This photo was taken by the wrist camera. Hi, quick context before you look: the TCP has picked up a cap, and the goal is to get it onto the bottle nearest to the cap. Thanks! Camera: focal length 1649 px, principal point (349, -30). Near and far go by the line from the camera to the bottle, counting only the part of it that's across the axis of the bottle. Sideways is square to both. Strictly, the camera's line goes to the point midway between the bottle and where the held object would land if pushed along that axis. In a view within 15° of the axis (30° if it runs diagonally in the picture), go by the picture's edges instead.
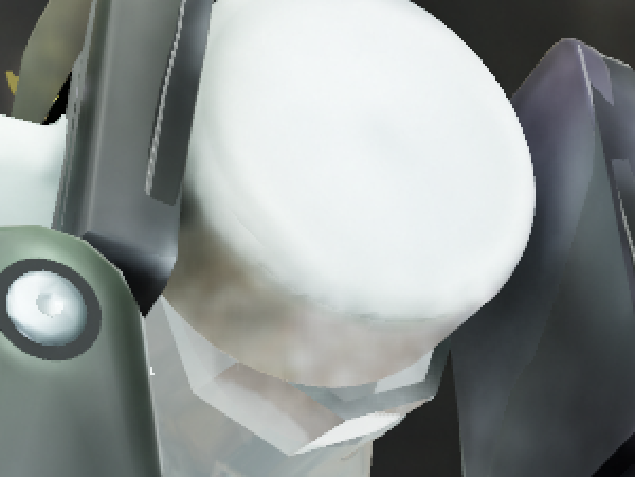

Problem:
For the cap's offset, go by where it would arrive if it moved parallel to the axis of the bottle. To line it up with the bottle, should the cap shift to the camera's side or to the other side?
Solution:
the other side

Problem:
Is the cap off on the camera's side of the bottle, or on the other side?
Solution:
the camera's side

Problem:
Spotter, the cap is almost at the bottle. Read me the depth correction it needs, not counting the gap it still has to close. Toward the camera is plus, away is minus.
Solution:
-3 mm

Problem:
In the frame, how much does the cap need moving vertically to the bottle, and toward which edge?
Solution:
6 mm, toward the bottom edge

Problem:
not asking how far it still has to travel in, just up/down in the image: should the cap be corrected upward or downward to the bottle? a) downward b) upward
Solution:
a

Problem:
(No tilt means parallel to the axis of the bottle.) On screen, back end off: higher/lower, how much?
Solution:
Higher, 6.1°

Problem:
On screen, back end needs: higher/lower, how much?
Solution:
Lower, 6.1°

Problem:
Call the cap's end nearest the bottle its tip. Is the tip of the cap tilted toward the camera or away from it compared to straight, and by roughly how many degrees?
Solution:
Away from the camera, 5.0°

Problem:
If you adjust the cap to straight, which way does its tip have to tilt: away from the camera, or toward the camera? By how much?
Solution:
Toward the camera, 5.0 degrees

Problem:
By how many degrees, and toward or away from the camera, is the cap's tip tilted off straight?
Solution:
5.0 degrees, away from the camera.
